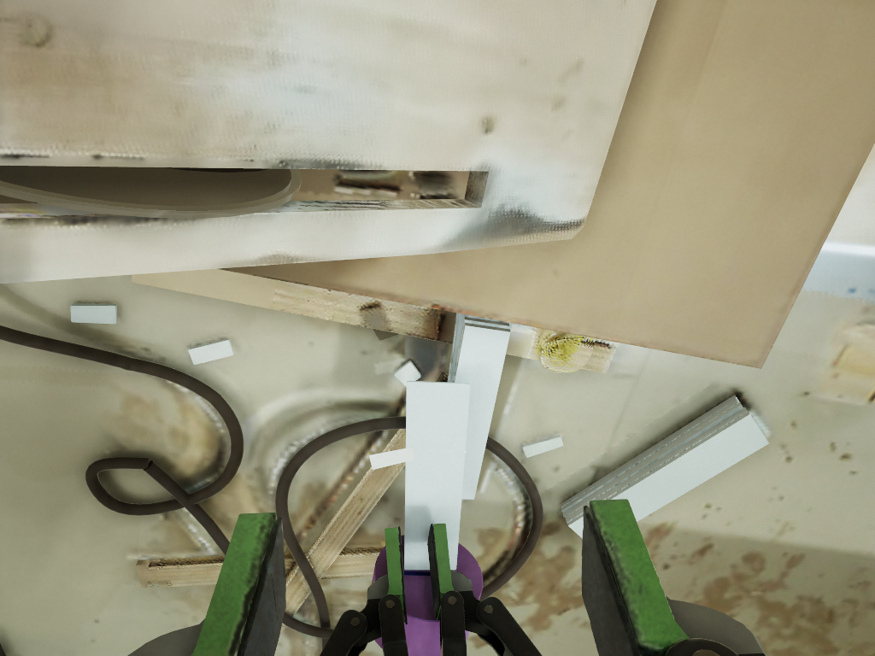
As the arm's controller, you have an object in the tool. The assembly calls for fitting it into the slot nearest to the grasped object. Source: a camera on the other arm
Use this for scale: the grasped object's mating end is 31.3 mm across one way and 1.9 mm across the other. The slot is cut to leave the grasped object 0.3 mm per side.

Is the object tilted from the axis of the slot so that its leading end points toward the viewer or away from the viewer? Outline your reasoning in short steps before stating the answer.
Leading end at (430, 569)
50 mm back along its center line: (432, 498)
If it were straight, that would be at (444, 510)
The difference has a component of 9.6 px away from the viewer
At about 1.29 px/mm, that's 9.6 / 1.29 = 7.4 mm
Its tail end leans asin(7.4 / 50) = 9° that way, so its leading end points toward the viewer
Final answer: Toward
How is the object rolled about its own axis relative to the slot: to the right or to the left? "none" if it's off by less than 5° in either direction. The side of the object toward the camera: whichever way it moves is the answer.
none
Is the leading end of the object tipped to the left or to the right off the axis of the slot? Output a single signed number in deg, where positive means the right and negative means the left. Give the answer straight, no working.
+10
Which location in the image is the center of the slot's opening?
(429, 573)
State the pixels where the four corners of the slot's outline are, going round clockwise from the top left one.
(402, 571), (455, 573), (456, 576), (402, 574)
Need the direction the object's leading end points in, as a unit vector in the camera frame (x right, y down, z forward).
[-0.02, 0.92, 0.39]
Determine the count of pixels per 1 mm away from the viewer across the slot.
1.4
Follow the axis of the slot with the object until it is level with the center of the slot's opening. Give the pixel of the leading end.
(429, 571)
